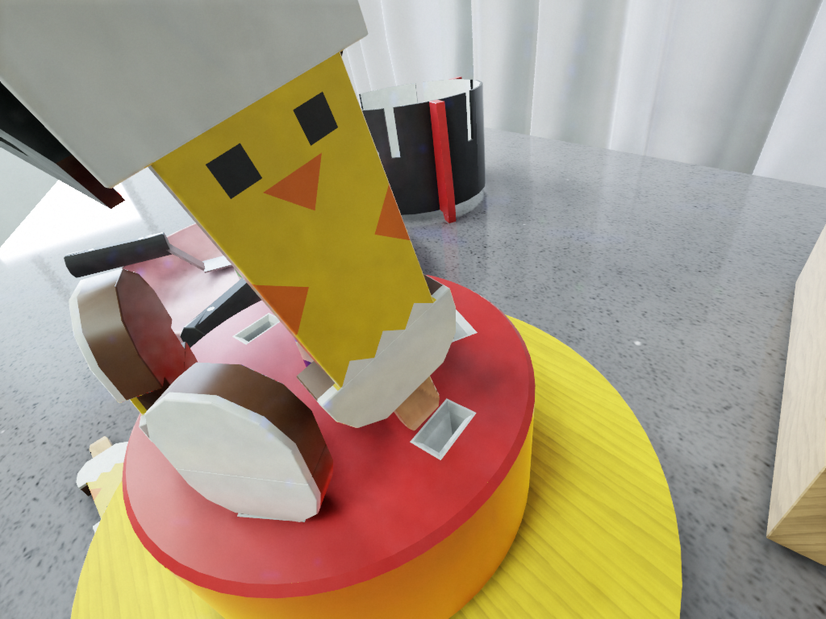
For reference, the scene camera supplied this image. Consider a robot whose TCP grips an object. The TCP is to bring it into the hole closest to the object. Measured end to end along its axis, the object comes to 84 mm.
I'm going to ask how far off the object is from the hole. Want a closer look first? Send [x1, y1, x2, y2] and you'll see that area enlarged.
[300, 290, 520, 510]
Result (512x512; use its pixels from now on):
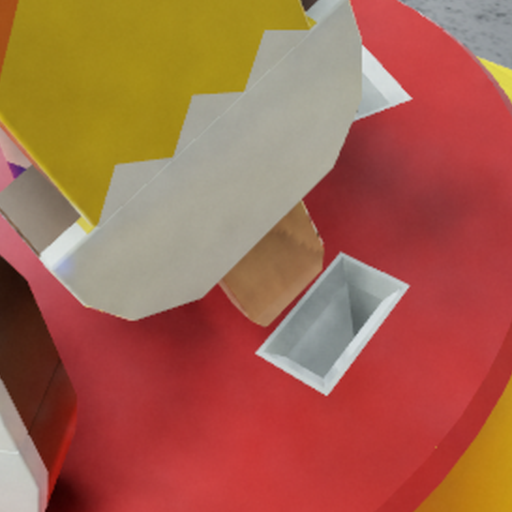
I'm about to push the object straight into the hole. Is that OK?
Not yet. Tilt the object's back end 9.8° right and 11.9° away from the camera, pivoting on its bottom. Twist it 12.4° counterclockwise, as seen from its back end. Move the object 3.6 mm right and 0.8 mm away from the camera. Then push it straight in.
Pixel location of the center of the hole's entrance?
(334,318)
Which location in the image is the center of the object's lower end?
(290,294)
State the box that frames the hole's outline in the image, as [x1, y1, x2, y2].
[271, 263, 394, 380]
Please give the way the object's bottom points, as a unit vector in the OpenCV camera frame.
[0.28, 0.63, 0.72]
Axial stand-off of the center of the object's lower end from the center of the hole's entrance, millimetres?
5.4 mm
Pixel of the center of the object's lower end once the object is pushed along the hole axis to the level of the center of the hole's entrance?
(297,331)
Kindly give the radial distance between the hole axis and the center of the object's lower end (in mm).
3.7 mm
